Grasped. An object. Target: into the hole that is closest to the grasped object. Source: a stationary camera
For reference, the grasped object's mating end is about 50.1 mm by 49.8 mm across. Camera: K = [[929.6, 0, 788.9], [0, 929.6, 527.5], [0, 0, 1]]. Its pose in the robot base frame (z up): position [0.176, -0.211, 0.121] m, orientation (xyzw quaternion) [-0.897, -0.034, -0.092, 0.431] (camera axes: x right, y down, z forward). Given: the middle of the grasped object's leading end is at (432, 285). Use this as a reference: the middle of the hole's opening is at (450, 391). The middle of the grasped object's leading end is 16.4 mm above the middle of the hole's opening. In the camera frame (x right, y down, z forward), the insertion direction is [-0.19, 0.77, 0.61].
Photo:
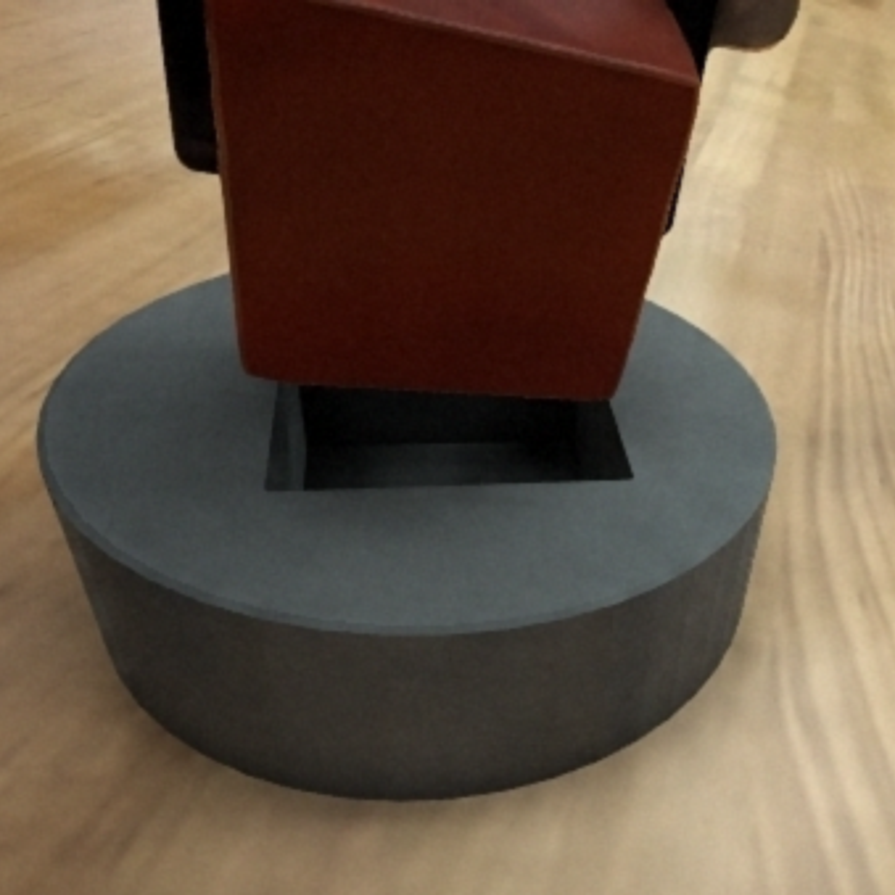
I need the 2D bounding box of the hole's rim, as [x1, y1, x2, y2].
[262, 312, 634, 493]

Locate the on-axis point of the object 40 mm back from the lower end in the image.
(454, 27)

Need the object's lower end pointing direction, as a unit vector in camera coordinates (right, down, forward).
[-0.34, 0.64, 0.69]

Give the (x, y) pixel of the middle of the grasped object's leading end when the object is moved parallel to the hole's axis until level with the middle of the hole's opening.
(436, 377)

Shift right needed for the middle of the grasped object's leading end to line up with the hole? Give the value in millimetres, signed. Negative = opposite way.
2.2

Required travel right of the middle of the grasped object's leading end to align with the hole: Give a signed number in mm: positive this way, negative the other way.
2.2

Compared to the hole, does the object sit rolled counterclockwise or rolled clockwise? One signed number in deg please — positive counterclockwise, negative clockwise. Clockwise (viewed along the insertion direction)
1

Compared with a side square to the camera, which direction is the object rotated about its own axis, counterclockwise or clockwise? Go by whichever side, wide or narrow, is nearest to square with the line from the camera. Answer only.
Counterclockwise

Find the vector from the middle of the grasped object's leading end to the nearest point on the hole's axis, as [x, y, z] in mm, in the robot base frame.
[3.4, -3.6, 0.0]

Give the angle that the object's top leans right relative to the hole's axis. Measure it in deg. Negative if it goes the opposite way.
6

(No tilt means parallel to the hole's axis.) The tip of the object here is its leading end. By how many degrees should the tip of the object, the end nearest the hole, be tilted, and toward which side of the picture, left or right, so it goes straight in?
6° to the right

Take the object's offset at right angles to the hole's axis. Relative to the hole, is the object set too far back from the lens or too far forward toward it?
Too far back from the lens, 4.4 mm.

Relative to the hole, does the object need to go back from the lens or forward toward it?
Forward toward the lens, 4.4 mm.

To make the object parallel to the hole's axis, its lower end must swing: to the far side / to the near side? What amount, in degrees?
Near side, 11°

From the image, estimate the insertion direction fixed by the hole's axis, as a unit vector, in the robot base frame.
[0.00, 0.00, -1.00]
